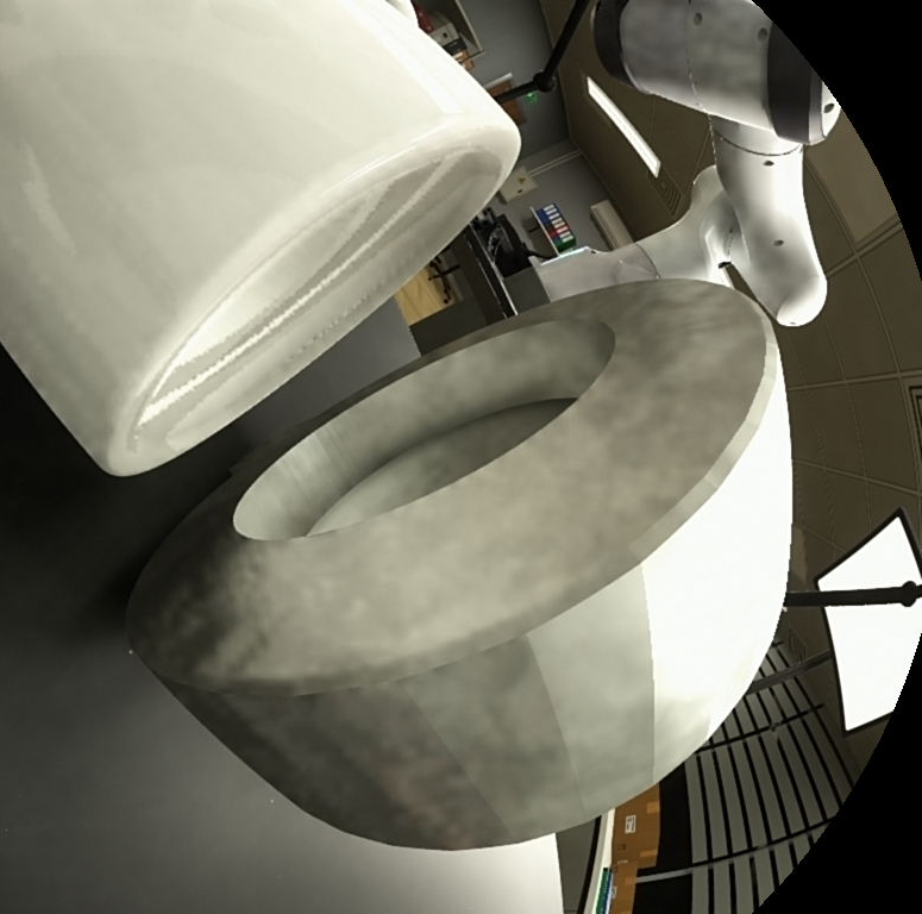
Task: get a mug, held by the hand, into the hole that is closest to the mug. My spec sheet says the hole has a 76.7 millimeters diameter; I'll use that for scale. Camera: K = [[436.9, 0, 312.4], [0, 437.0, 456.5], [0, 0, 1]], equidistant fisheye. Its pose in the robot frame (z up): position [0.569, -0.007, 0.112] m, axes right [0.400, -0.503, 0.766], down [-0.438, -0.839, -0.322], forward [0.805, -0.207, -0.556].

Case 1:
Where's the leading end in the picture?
(325, 317)
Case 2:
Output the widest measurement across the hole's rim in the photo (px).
424
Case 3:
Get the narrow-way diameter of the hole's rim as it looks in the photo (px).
116
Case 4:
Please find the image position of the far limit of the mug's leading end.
(346, 334)
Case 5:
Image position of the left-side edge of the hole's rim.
(239, 500)
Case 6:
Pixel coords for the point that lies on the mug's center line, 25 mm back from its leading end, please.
(216, 196)
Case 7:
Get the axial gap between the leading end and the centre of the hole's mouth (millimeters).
21.1
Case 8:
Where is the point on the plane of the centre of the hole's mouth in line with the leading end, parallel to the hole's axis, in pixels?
(399, 449)
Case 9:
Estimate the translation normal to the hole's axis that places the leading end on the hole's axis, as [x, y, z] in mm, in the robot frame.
[20.0, 0.0, -2.6]
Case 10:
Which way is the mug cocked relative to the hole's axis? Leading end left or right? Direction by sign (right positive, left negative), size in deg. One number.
9.9
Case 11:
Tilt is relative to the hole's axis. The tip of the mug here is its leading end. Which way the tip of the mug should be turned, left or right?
It should be turned to the left.
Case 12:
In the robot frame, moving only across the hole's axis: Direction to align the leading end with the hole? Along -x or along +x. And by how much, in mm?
20.0 mm +x
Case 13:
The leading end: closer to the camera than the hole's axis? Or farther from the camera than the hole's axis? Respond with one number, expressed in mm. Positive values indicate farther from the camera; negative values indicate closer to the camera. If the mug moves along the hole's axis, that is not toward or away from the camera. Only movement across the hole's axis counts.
-19.6
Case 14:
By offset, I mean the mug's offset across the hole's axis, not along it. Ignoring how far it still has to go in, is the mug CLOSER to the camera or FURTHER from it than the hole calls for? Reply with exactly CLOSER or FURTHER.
CLOSER
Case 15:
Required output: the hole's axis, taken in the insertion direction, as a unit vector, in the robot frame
[0.00, -1.00, 0.00]
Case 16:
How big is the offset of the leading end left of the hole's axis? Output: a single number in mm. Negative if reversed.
4.9
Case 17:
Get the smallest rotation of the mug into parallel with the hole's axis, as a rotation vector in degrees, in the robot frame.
[12, 0, 2]
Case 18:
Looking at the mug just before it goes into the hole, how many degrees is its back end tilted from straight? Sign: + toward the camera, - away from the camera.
-6.3°
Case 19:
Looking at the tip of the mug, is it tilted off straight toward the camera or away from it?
Toward
